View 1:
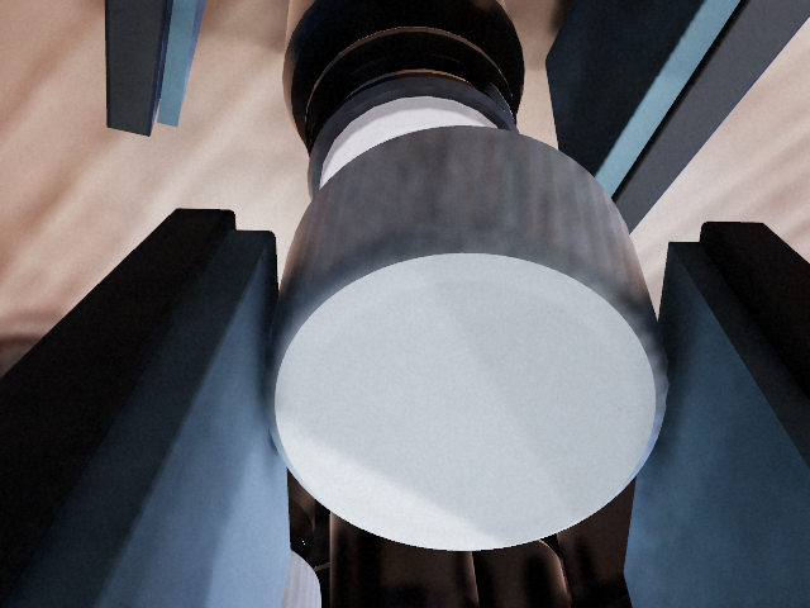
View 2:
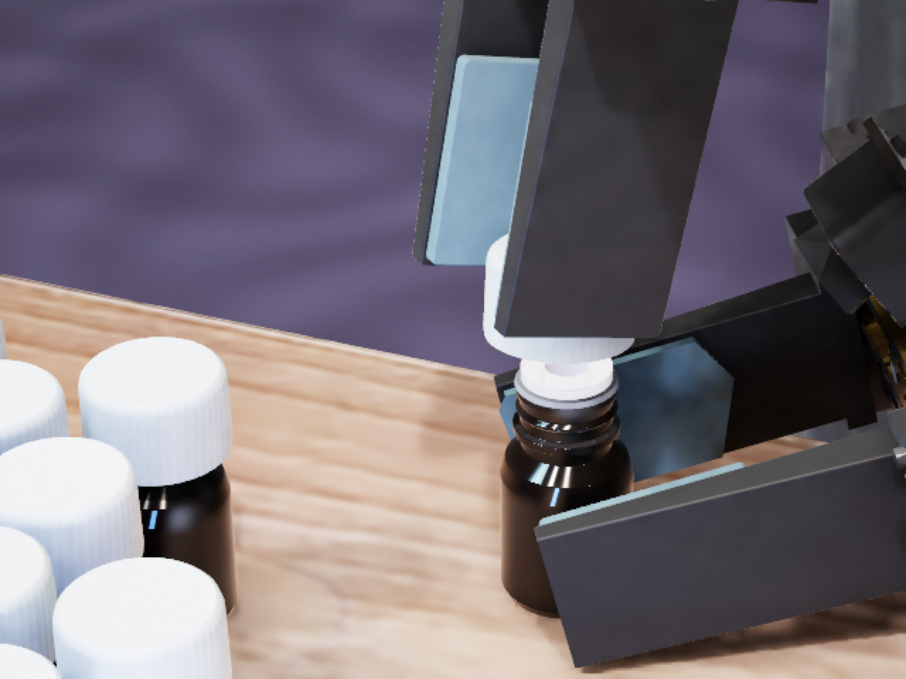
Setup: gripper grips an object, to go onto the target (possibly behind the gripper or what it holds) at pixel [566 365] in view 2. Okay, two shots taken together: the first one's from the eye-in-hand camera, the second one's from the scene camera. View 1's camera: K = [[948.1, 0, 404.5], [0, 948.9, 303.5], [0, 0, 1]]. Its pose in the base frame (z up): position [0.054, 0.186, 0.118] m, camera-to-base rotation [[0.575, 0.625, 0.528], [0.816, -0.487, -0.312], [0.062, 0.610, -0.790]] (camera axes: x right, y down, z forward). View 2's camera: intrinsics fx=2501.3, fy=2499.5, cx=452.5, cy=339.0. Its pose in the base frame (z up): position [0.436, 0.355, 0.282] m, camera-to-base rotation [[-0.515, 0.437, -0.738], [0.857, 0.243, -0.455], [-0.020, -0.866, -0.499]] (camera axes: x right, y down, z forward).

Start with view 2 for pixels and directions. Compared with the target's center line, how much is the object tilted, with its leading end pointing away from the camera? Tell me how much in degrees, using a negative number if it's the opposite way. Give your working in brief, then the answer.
Leading end at (559, 333)
10 mm back along its center line: (561, 281)
If it were straight, that would be at (559, 284)
The difference has a component of 3.3 px away from the camera
At about 2.7 px/mm, that's 3.3 / 2.7 = 1.2 mm
Its rear end leans asin(1.2 / 10) = 7° that way, so its leading end points towards the camera
Answer: -7

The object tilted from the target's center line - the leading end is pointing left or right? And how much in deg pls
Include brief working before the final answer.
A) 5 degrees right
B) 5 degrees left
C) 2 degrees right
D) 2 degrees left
Leading end at (559, 333)
10 mm back along its center line: (561, 281)
If it were straight, that would be at (559, 284)
The difference has a component of 1.9 px right
At about 5.63 px/mm, that's 1.9 / 5.63 = 0.3 mm
Its rear end leans asin(0.3 / 10) = 2° that way, so its leading end points left
Answer: D

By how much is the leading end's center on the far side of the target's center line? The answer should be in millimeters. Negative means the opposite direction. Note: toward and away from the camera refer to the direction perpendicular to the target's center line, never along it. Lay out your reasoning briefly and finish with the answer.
View 2: leading end at (559, 333), target at (566, 365)
View 1: leading end at (459, 287), target at (421, 201)
Let g be the gap along the axis, d the offset away from view 2's camera, and s the offset to the right in view 2
s ≈ -1.4 mm
In view 2 it looks 5.6 mm out along the axis: 0.86 g + 0.51 d = 5.6
In view 1 it looks 2.1 mm across the axis (right is positive): -0.83 d + 0.55 s = 2.1
Solving: g = 8.6 mm, d = -3.5 mm
Answer: -3.5
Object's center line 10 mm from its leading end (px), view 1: (461, 362)
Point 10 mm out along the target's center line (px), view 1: (431, 270)
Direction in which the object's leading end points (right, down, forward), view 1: [0.03, -0.54, 0.84]
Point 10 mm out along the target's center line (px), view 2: (566, 317)
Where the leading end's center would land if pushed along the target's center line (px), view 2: (559, 374)
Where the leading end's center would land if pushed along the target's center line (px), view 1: (449, 227)
